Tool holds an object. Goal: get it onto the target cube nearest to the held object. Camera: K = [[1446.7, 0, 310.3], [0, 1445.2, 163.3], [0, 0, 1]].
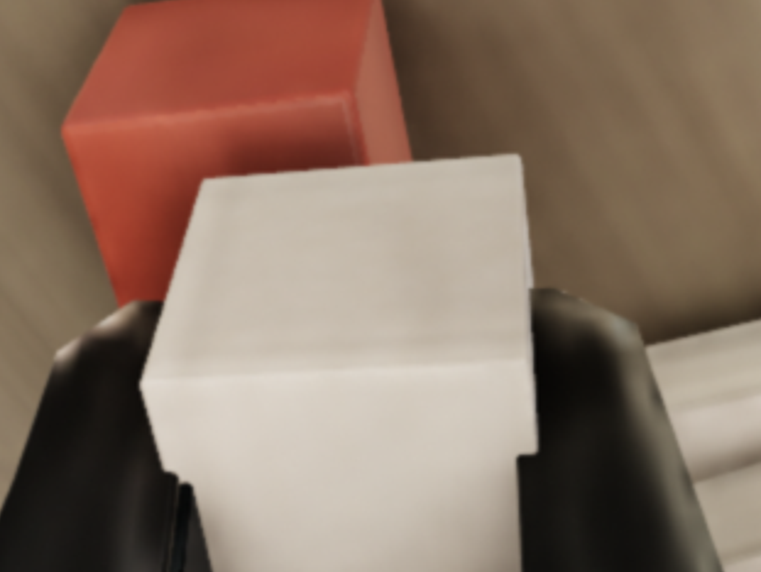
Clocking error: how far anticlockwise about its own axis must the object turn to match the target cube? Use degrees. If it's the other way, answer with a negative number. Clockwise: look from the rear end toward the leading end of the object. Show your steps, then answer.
Across its leading end, its midline runs from (230, 303) to (533, 283)
Matched to the target cube, that would run from (231, 309) to (532, 278)
So it's rolled about 3° clockwise
So: 3
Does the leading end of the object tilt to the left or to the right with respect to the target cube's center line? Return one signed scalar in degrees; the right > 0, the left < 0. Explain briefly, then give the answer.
Leading end at (379, 293)
20 mm back along its center line: (364, 441)
If it were straight, that would be at (359, 439)
The difference has a component of 4.6 px to the right
At about 12.27 px/mm, that's 4.6 / 12.27 = 0.4 mm
Its rear end leans asin(0.4 / 20) = 1° that way, so its leading end points to the left
So: -1
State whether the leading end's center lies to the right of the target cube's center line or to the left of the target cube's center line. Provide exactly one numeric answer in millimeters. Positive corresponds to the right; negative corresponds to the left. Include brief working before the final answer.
Leading end at (379, 293), target cube at (234, 234)
Gap along the axis ≈ 7.6 mm
Pushed straight on, it lands at (385, 248)
Its miss has a component of 150.2 px to the right
Scale that way ≈ 10.19 px/mm
Offset = 150.2 / 10.19 = 14.7 mm
So: 14.7
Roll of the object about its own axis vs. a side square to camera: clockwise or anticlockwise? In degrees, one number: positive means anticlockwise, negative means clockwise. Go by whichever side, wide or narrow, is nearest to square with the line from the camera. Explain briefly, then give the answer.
Across its leading end, its midline runs from (230, 303) to (533, 283)
Square to the camera, that would run from (227, 277) to (532, 310)
So it's rolled about 12° anticlockwise
So: 12
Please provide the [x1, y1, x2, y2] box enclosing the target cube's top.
[54, 90, 404, 360]
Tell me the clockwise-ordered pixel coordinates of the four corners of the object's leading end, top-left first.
(201, 177), (520, 151), (544, 402), (256, 417)
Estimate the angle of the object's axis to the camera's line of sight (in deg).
37
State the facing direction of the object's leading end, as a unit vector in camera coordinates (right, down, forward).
[0.10, -0.52, 0.85]
